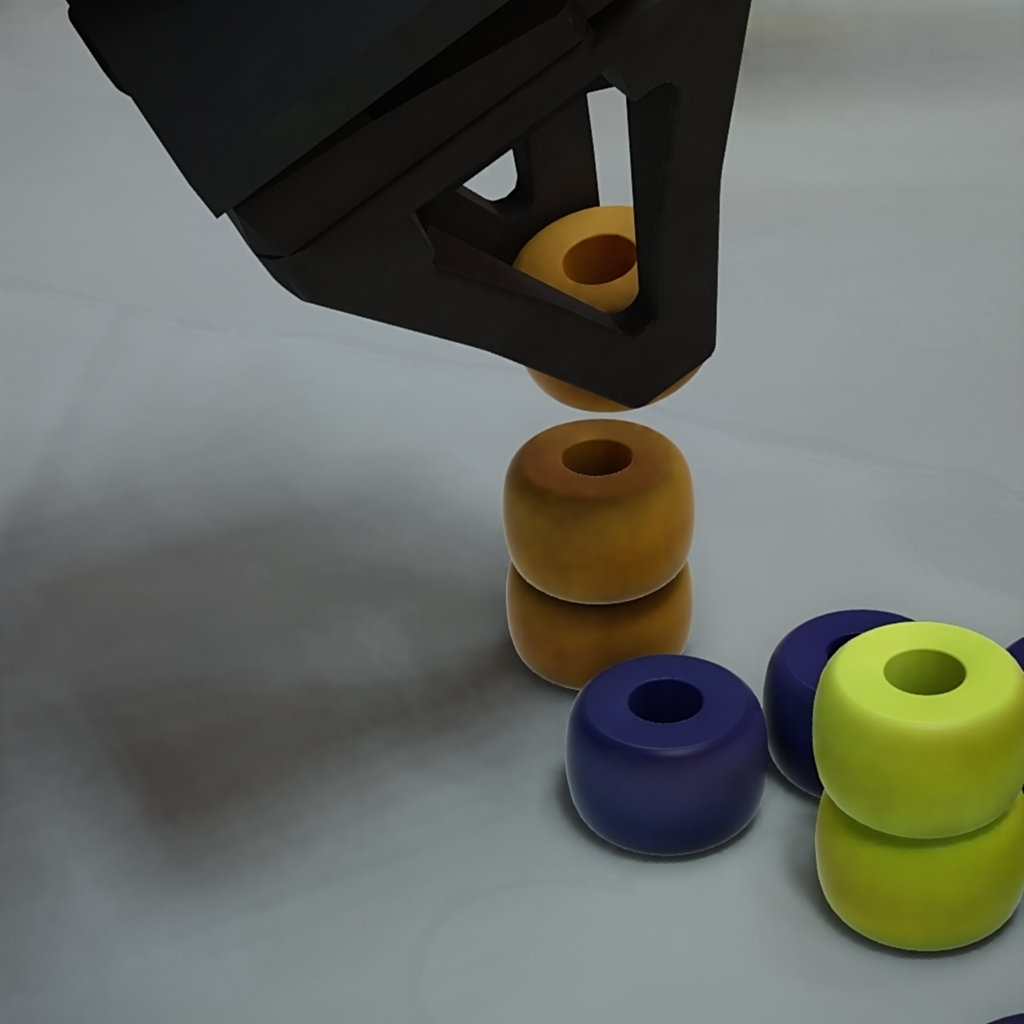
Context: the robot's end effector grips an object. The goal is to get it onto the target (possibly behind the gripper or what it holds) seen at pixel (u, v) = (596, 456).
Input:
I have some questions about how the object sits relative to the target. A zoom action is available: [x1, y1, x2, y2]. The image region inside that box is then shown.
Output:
[300, 90, 800, 590]
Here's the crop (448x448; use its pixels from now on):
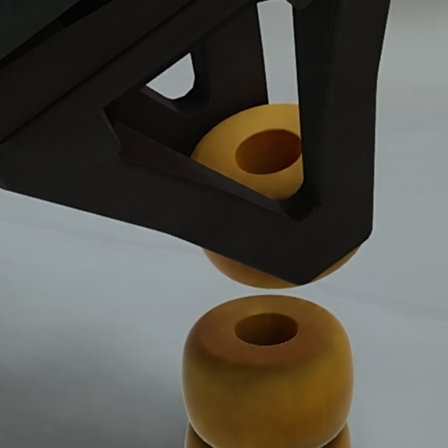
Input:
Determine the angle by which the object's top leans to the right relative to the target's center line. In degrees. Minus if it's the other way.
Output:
-9
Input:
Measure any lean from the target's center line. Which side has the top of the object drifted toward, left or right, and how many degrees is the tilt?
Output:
Left, 9°
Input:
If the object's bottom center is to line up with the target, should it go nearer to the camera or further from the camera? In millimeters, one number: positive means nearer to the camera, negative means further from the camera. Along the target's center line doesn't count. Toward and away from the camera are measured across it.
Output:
-4
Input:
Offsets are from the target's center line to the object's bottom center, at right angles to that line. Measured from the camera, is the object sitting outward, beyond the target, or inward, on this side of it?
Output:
Inward
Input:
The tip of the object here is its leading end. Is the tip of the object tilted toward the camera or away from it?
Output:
away
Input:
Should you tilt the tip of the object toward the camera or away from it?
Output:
toward
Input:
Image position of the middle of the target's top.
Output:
[266, 328]
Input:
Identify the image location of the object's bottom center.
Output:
[288, 239]
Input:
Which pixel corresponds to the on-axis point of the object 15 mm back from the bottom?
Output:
[272, 168]
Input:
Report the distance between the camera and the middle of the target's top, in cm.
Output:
41.8 cm
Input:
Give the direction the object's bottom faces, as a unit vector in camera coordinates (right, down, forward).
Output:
[0.20, 0.70, 0.69]
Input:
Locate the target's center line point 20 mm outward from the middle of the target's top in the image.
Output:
[262, 221]
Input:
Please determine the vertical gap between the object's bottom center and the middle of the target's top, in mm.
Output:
19 mm
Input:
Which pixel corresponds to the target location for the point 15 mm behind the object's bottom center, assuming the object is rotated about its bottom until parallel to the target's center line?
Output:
[286, 154]
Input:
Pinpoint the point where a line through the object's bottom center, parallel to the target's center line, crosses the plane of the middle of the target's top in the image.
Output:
[291, 339]
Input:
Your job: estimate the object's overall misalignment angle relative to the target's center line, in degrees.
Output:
16°
